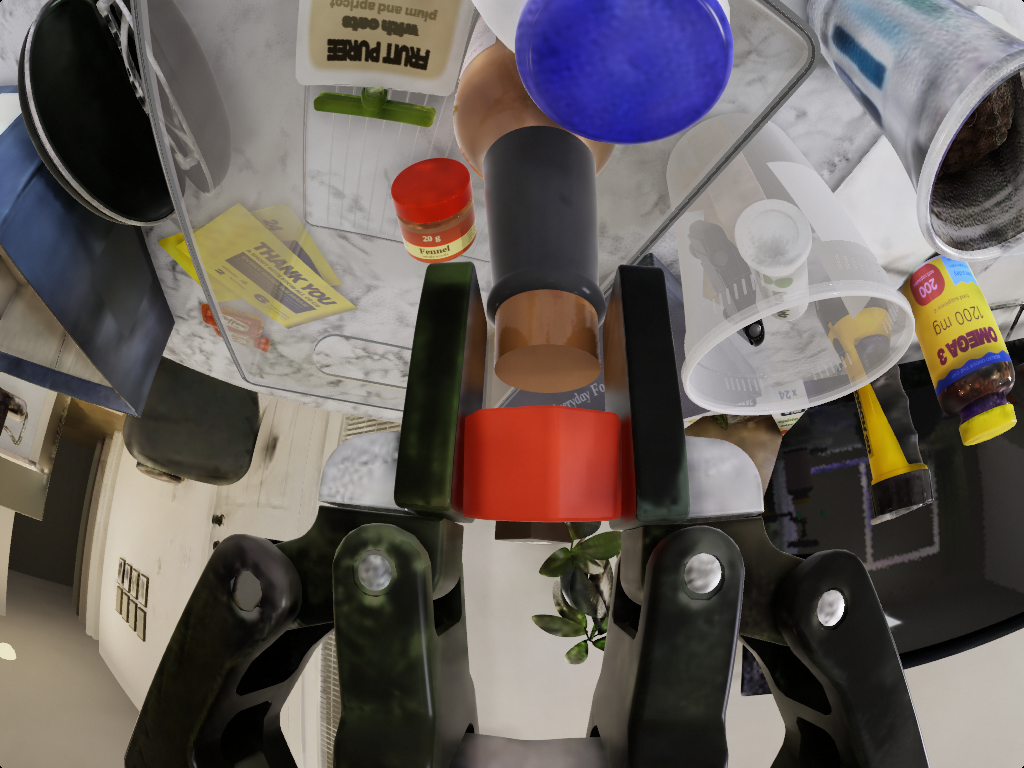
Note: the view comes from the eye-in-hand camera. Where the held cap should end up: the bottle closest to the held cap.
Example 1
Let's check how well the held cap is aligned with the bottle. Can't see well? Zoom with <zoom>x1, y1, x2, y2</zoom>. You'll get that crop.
<zoom>300, 120, 820, 640</zoom>
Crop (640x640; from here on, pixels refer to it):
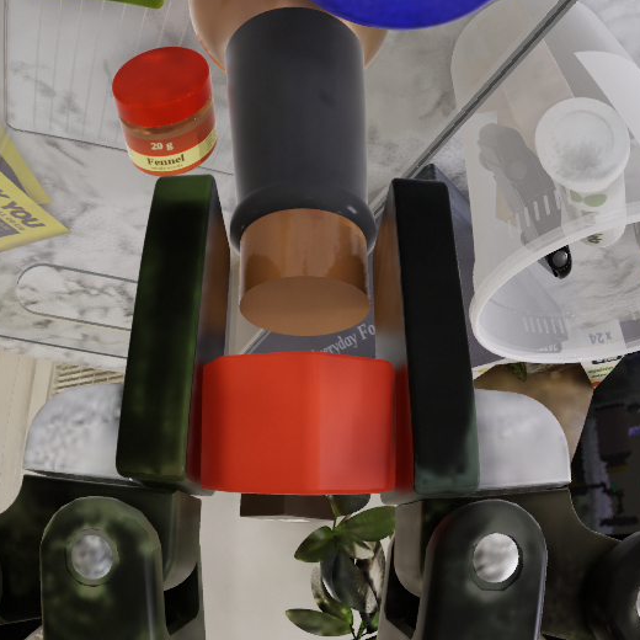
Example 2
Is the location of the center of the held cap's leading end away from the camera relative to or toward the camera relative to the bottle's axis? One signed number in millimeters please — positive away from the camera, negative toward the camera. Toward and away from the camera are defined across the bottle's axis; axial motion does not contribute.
-13
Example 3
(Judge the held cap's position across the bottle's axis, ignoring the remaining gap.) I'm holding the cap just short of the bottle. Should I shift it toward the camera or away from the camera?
I should shift it away from the camera.
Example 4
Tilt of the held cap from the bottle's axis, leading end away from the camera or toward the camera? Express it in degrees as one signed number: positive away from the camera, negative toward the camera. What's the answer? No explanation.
-10
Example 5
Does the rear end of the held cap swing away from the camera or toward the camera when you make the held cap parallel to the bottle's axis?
Toward
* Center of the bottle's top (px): x=304, y=309
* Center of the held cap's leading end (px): x=298, y=373
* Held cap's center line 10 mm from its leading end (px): x=297, y=456
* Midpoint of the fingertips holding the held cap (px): x=300, y=217
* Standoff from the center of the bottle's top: 15 mm
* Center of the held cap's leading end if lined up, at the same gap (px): x=304, y=404
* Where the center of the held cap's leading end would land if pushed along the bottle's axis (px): x=298, y=264
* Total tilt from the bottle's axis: 10°
